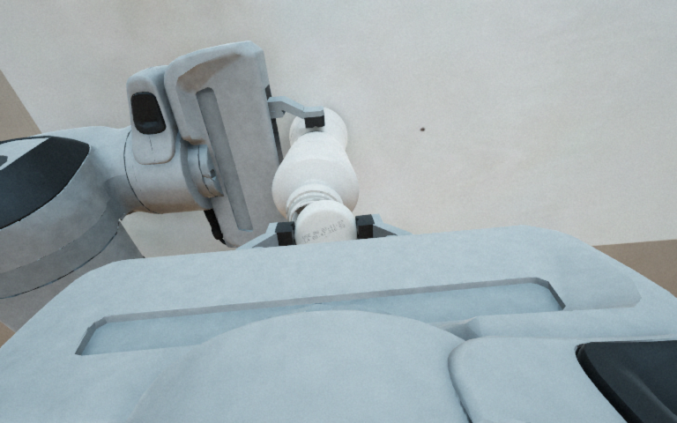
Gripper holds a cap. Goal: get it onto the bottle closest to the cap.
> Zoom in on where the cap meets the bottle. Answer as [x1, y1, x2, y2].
[260, 170, 390, 300]
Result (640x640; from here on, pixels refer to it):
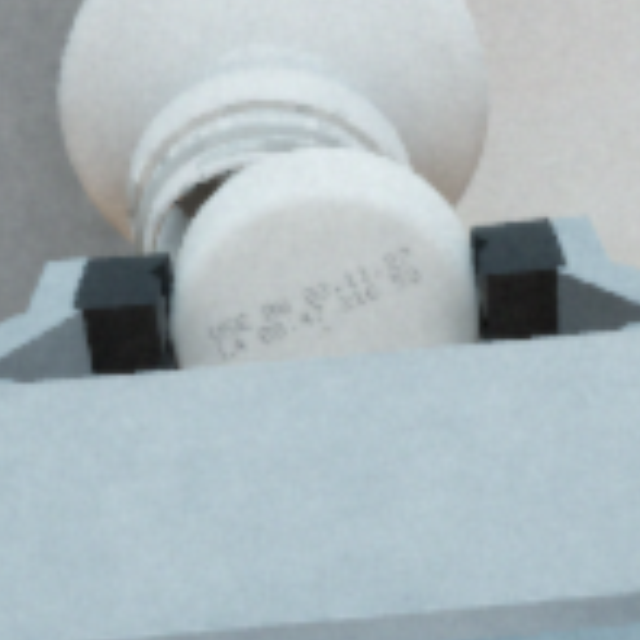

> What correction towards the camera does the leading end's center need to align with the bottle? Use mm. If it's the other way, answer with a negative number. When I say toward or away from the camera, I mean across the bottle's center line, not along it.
-0.9

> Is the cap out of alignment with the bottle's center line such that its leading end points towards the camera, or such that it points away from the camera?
Away

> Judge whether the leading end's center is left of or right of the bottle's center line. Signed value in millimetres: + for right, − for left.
7.6

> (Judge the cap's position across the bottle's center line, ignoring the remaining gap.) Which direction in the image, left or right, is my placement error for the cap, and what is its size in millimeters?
Right, 7.6 mm
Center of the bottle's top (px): [268, 264]
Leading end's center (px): [326, 287]
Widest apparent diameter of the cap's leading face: 300 px
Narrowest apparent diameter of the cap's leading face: 270 px
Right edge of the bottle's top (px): [394, 267]
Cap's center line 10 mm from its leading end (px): [326, 322]
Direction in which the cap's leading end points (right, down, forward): [-0.05, -0.37, 0.93]
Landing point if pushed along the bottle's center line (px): [326, 260]
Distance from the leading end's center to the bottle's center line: 7.6 mm
